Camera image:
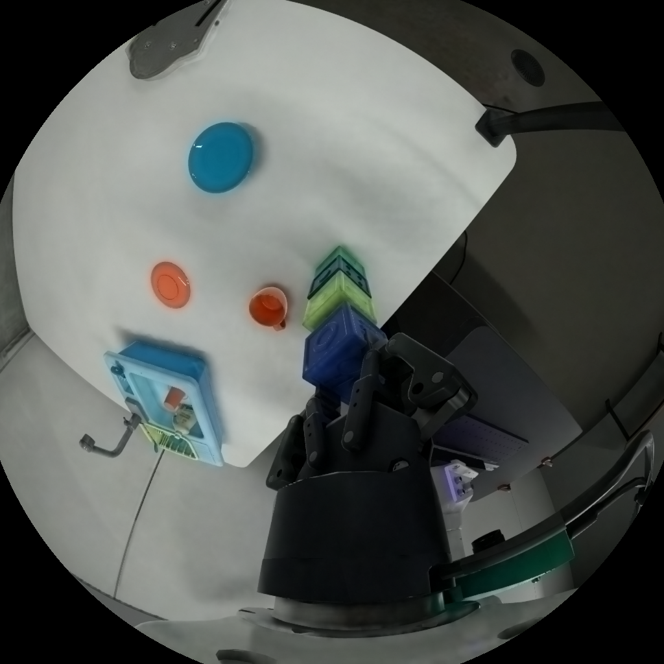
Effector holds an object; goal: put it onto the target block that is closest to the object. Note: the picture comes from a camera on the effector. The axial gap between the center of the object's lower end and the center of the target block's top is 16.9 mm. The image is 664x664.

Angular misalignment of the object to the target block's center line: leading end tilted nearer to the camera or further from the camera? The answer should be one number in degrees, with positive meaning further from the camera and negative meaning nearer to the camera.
1.8

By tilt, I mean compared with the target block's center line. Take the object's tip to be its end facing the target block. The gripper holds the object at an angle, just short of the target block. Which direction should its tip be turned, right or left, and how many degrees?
Right, 4.6 degrees

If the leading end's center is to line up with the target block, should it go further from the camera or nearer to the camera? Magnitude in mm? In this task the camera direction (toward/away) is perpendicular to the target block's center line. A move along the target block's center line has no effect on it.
2 mm nearer

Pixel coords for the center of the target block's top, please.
(339,325)

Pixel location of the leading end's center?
(345,336)

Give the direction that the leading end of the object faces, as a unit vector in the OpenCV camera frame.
[-0.04, -0.53, 0.84]

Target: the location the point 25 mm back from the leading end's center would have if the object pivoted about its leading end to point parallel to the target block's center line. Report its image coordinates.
(346,353)
